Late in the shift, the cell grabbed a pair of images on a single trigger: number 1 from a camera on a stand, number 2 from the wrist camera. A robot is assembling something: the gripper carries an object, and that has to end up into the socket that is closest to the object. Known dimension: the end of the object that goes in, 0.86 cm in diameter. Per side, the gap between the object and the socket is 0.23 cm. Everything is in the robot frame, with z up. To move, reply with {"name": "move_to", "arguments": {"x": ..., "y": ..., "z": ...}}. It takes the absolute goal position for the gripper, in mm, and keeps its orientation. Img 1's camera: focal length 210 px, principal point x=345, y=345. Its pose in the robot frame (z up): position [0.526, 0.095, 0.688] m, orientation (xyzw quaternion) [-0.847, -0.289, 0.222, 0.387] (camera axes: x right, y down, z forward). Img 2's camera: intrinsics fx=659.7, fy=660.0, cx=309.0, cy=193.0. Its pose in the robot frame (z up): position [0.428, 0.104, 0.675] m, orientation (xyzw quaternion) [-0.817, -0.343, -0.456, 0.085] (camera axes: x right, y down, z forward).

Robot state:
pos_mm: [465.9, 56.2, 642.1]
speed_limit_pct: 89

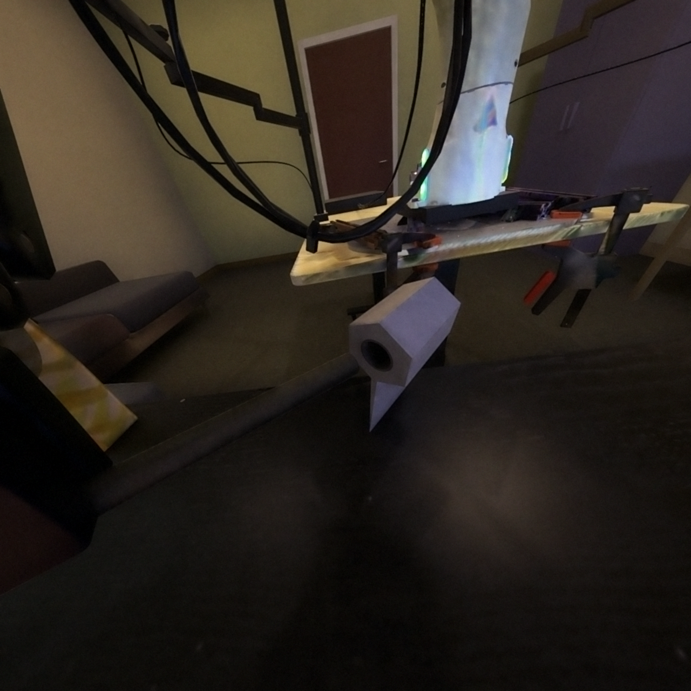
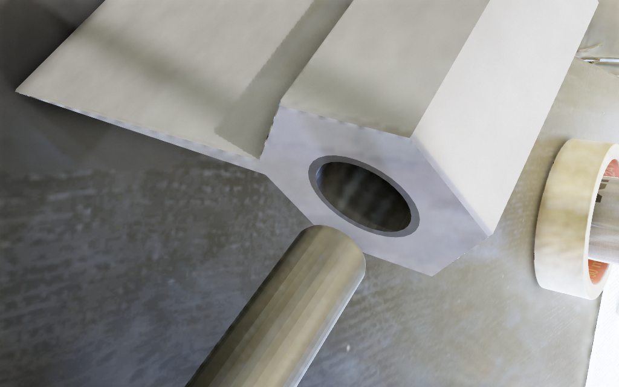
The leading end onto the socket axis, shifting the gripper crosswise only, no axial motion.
{"name": "move_to", "arguments": {"x": 469.0, "y": 56.2, "z": 639.6}}
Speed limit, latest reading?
89%
